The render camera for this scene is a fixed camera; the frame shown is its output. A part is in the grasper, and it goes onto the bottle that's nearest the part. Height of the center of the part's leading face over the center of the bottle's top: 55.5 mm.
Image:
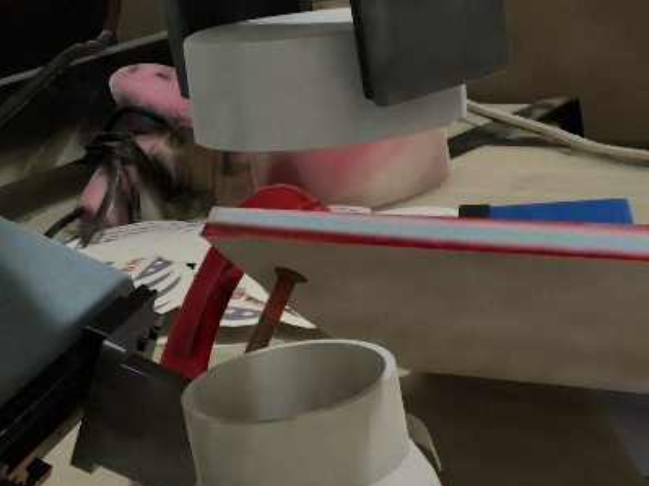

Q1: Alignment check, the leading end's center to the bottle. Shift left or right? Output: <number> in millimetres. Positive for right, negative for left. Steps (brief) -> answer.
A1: Leading end at [330, 124], bottle at [287, 378]
Gap along the axis ≈ 55.5 mm
Pushed straight on, it lands at [380, 389]
Its miss has a component of 88.8 px right
Scale that way ≈ 4.82 px/mm
Offset = 88.8 / 4.82 = 18.4 mm
Final answer: -18.4
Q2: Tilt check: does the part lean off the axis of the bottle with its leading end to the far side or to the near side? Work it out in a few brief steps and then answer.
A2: If it were straight, the part would be seen about 79° from end-on
It's seen about 81° from end-on
Its tail end leans 81 - 79 = 2° to the far side, so its leading end points to the near side
Final answer: near side
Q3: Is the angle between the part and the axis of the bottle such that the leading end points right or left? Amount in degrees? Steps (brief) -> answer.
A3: Leading end at [330, 124]
10 mm back along its center line: [325, 72]
If it were straight, that would be at [320, 73]
The difference has a component of 4.6 px right
At about 5.26 px/mm, that's 4.6 / 5.26 = 0.9 mm
Its tail end leans asin(0.9 / 10) = 5° that way, so its leading end points left
Final answer: 5° left
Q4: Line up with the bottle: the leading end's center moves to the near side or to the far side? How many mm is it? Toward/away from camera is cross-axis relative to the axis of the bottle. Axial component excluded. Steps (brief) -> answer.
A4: Leading end at [330, 124], bottle at [287, 378]
Gap along the axis ≈ 55.5 mm
Pushed straight on, it lands at [380, 389]
Its miss has a component of 28.9 px to the near side
Scale that way ≈ 1.7 px/mm
Offset = 28.9 / 1.7 = 17.0 mm
Final answer: 17.0 mm to the far side
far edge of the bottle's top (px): [283, 343]
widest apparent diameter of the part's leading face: 273 px
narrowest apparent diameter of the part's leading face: 42 px
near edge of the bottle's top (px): [292, 418]
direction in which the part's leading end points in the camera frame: [0.11, 0.96, 0.24]
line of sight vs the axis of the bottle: 70°
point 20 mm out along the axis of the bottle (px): [269, 290]
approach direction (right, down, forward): [0.20, 0.94, 0.27]
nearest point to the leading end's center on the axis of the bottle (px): [235, 127]
